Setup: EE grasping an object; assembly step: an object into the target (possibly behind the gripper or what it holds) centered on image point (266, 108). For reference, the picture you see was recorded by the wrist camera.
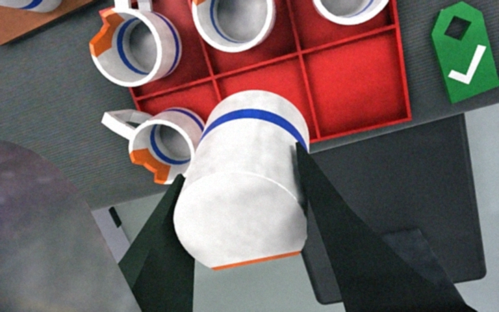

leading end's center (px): [256, 140]
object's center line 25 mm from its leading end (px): [251, 165]
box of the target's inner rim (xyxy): [214, 54, 317, 156]
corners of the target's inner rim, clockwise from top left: [214, 78], [298, 54], [317, 138], [238, 156]
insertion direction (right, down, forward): [0.12, -0.34, 0.93]
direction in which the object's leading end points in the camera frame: [0.10, -0.48, 0.87]
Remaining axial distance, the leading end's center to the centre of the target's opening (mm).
Unclear when looking along the axis: probably 114 to 146 mm. A side view would settle it.
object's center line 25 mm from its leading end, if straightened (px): [250, 158]
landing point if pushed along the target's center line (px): [272, 93]
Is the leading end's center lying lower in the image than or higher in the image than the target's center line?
higher
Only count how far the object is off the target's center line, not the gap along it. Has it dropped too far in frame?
No
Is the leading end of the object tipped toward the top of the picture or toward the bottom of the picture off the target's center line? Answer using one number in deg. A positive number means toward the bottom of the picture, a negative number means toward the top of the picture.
-8
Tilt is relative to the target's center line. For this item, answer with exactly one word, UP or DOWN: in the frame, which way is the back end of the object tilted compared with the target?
DOWN
